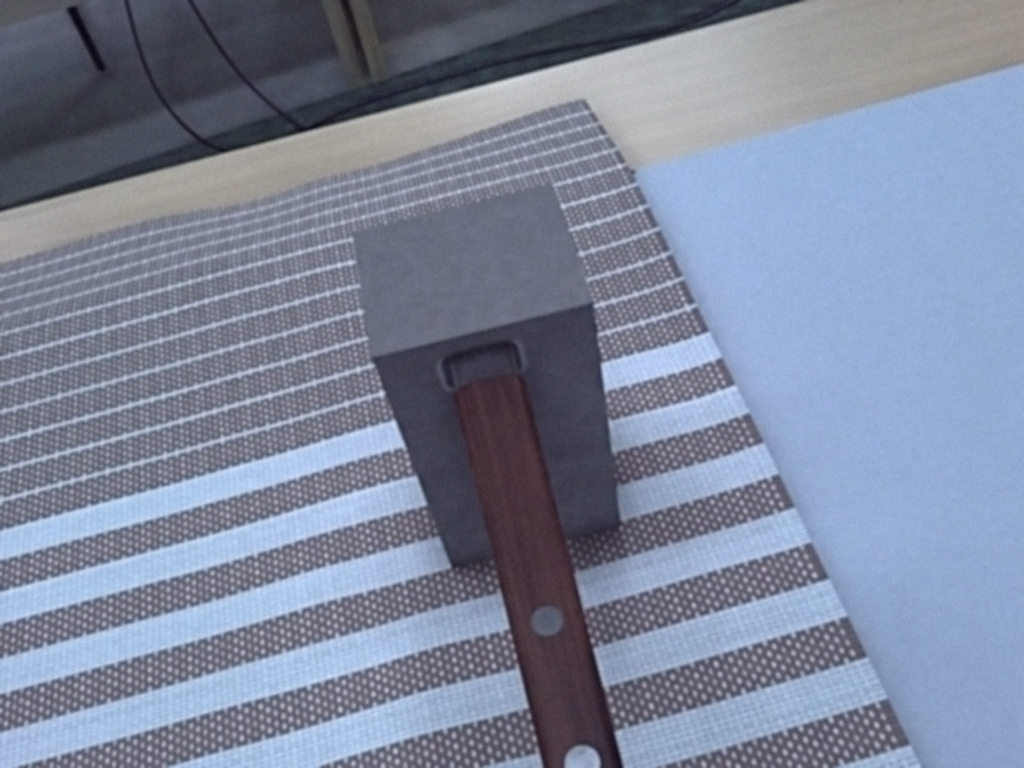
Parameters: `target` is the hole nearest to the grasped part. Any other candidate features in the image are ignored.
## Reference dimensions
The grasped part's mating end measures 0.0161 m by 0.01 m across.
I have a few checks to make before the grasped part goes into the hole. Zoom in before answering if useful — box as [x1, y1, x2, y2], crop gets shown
[310, 280, 630, 600]
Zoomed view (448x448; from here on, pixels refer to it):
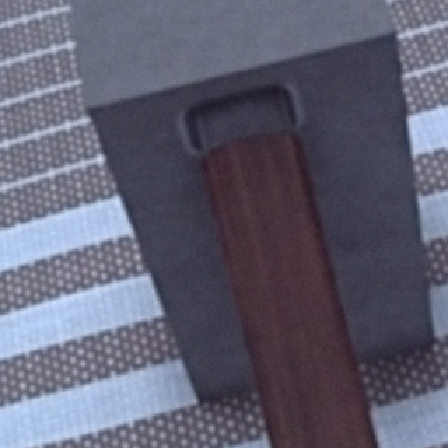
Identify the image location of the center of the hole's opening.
[240, 119]
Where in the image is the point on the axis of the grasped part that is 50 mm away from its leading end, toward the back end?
[318, 422]
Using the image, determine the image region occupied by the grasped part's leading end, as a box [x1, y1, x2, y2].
[203, 125, 297, 178]
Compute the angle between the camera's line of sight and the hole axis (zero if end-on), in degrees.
49°
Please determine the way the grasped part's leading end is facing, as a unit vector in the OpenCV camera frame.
[-0.20, -0.74, 0.64]
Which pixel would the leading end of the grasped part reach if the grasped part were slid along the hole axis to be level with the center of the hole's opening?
[247, 139]
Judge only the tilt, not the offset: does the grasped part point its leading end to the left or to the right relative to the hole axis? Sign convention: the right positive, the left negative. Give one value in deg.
0
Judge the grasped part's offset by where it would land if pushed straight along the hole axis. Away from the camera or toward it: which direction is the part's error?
Away from the camera.
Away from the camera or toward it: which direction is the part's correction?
Toward the camera.
